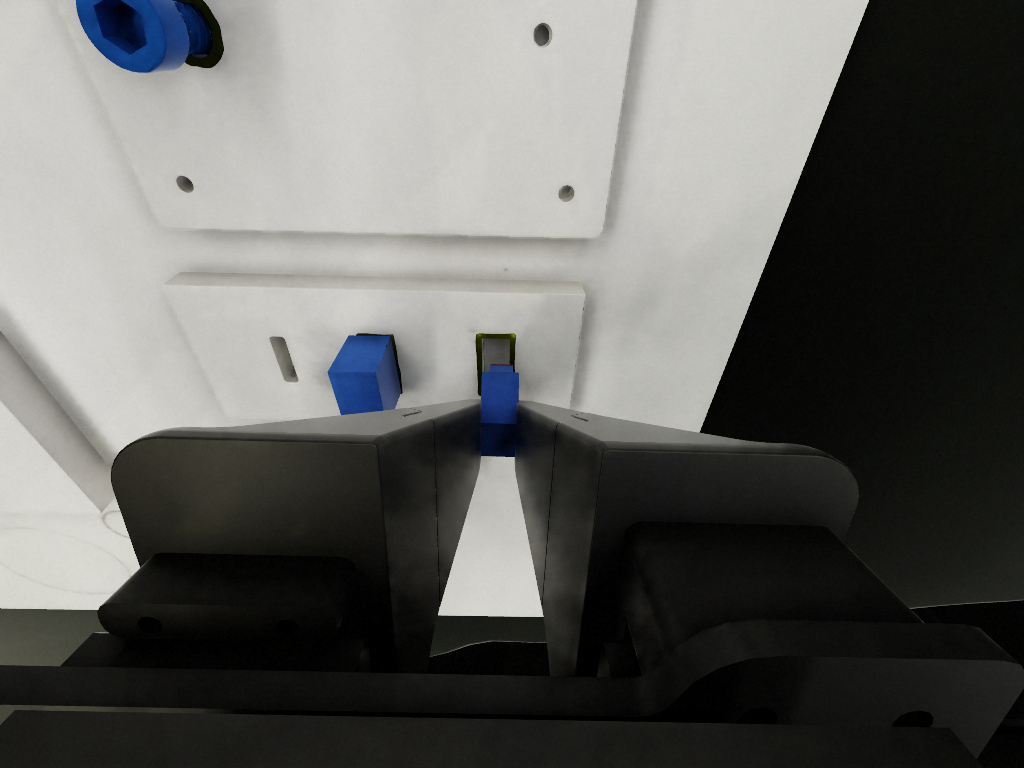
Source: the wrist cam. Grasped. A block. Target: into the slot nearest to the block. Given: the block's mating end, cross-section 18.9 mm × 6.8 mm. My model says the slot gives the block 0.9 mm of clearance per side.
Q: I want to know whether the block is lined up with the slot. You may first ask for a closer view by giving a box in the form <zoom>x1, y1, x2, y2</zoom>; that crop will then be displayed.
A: <zoom>360, 290, 600, 530</zoom>
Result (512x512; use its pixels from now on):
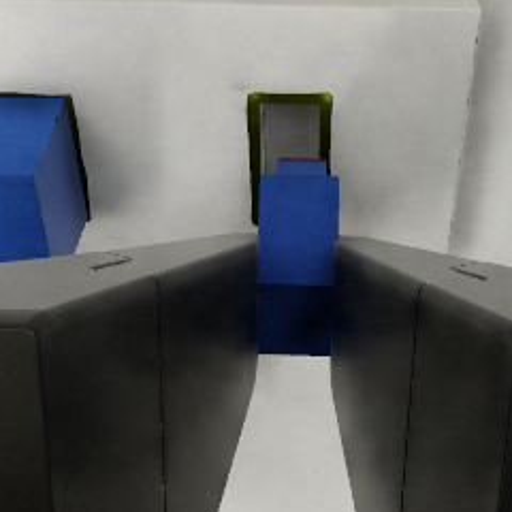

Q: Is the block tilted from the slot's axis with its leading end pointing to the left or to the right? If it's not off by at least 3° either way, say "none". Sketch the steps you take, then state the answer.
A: Leading end at (299, 219)
20 mm back along its center line: (295, 292)
If it were straight, that would be at (295, 320)
The difference has a component of 1.6 px to the left
At about 8.12 px/mm, that's 1.6 / 8.12 = 0.2 mm
Its back end leans asin(0.2 / 20) = 1° that way, so its leading end points to the right
Final answer: none

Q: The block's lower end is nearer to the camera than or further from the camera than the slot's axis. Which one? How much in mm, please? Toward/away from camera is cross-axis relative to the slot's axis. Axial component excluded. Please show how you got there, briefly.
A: Leading end at (299, 219), slot at (289, 164)
Gap along the axis ≈ 7.4 mm
Pushed straight in, it lands at (301, 187)
Its miss has a component of 22.4 px further from the camera
Scale that way ≈ 5.5 px/mm
Offset = 22.4 / 5.5 = 4.1 mm
Final answer: Further, 4.1 mm

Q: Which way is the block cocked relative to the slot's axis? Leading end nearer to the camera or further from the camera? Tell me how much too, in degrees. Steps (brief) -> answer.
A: If it were straight, the block would be seen about 39° from end-on
It's seen about 26° from end-on
Its back end leans 39 - 26 = 13° nearer to the camera, so its leading end points further from the camera
Final answer: Further, 13°

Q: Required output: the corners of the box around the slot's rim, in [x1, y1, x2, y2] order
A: [258, 102, 320, 220]

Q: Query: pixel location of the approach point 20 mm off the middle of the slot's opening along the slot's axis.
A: (284, 256)

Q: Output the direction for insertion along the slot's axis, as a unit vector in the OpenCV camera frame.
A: [0.01, -0.62, 0.79]

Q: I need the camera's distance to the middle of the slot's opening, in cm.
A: 13.7 cm

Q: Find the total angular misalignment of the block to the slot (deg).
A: 13°
